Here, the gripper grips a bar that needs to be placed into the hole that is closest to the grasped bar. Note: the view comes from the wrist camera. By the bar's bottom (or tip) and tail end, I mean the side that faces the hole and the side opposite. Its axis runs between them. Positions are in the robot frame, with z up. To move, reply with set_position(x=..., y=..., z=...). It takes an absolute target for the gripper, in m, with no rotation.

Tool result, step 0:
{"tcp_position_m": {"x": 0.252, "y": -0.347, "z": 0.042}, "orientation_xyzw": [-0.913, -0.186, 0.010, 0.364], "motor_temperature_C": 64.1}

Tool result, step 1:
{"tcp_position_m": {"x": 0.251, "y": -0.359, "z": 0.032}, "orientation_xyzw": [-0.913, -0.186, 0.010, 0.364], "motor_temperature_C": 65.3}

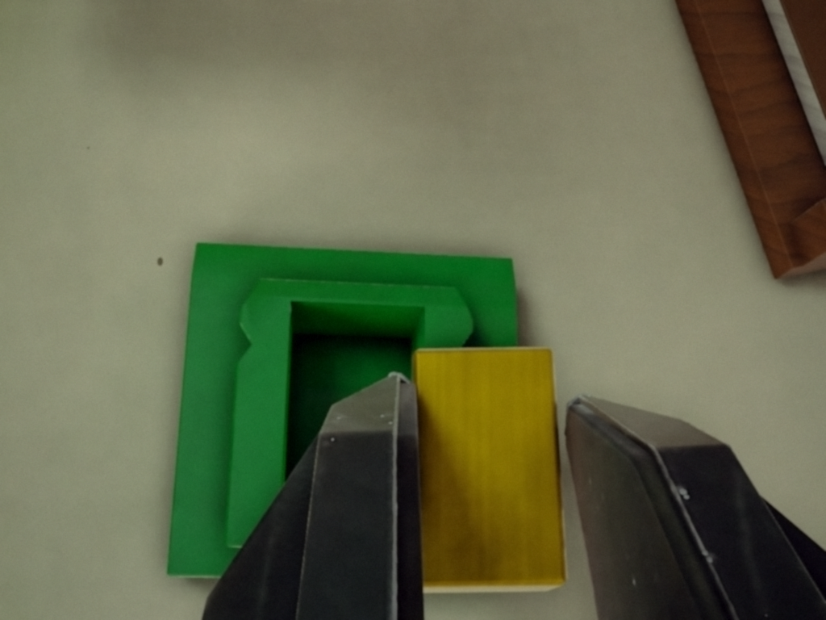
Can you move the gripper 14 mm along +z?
set_position(x=0.251, y=-0.359, z=0.046)
